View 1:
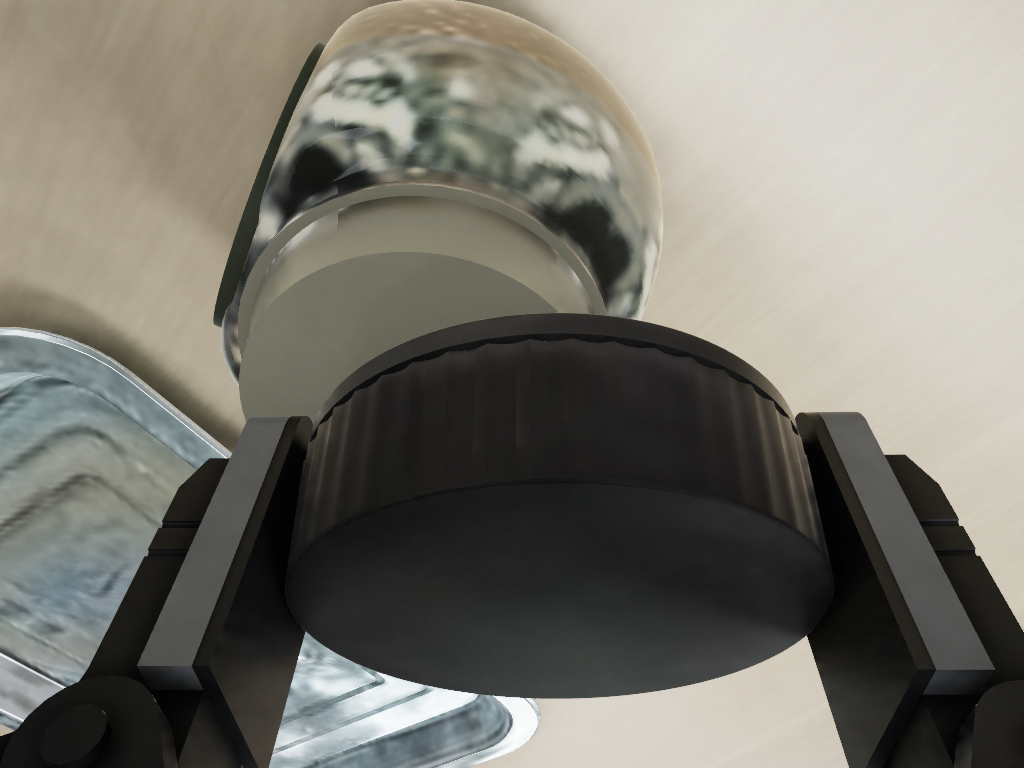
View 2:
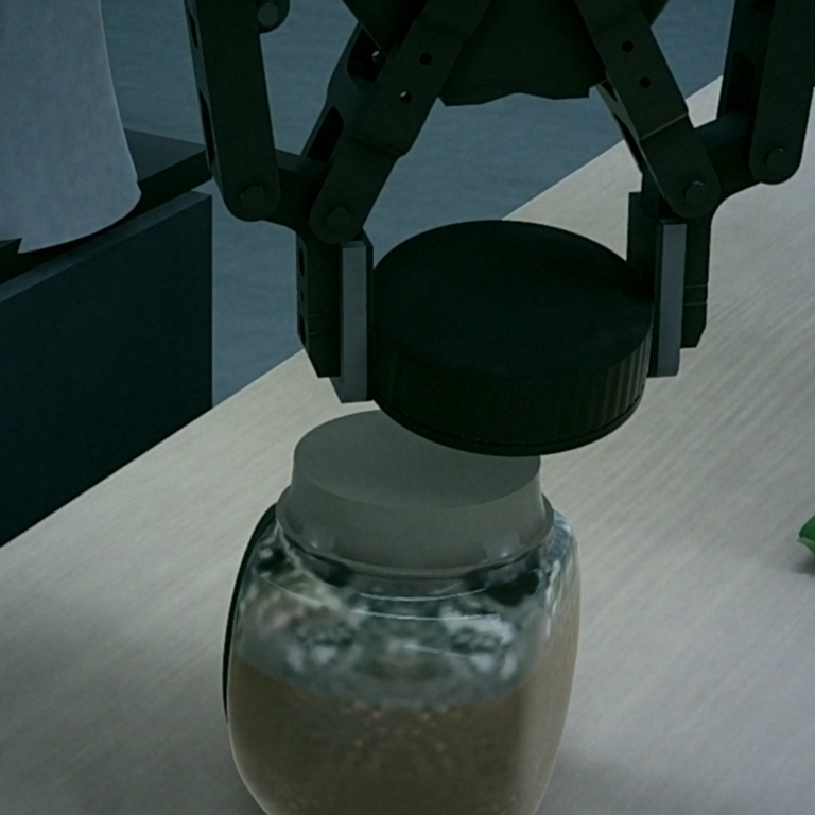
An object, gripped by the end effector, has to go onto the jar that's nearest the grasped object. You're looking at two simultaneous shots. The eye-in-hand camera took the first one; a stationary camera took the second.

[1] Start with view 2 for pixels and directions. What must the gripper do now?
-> Swing the object's rear end 14° away from the camera, pivoting on its leading end. Shift the object 18.2 mm left and 7.7 mm toward the camera. Then slide it straight on.
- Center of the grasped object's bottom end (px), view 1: (551, 476)
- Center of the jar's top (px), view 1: (420, 410)
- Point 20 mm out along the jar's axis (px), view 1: (406, 505)
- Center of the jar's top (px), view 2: (417, 456)
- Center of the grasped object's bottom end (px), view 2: (502, 370)
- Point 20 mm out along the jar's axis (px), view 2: (419, 373)
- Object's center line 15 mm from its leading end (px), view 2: (507, 314)
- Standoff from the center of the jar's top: 18.3 mm
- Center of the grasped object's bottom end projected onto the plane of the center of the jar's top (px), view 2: (499, 445)
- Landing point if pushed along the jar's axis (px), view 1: (545, 391)
